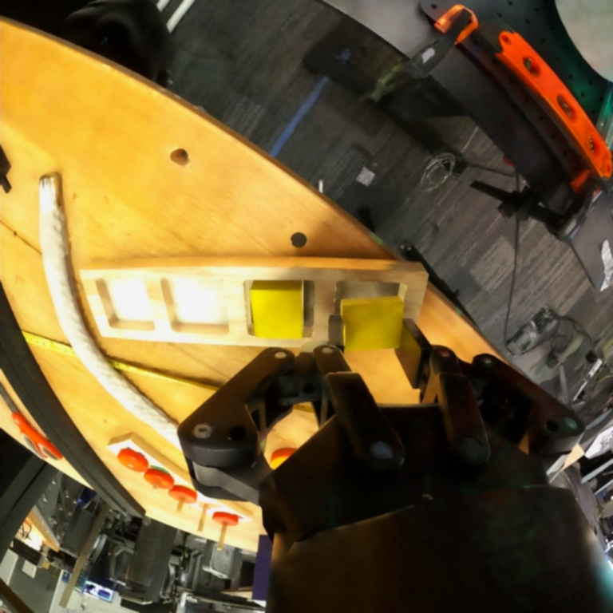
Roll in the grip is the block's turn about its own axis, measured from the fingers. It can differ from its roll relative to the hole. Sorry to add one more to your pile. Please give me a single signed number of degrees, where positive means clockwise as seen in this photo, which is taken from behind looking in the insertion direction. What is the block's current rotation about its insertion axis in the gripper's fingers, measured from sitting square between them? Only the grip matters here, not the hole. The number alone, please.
-6.8
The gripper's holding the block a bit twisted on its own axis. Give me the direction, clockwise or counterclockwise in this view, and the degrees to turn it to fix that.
Clockwise, 6.8°
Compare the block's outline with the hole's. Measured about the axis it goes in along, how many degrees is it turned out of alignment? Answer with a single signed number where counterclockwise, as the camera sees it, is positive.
+6.1 degrees
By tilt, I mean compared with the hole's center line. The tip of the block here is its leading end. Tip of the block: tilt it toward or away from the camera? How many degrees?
Toward, 11.3°
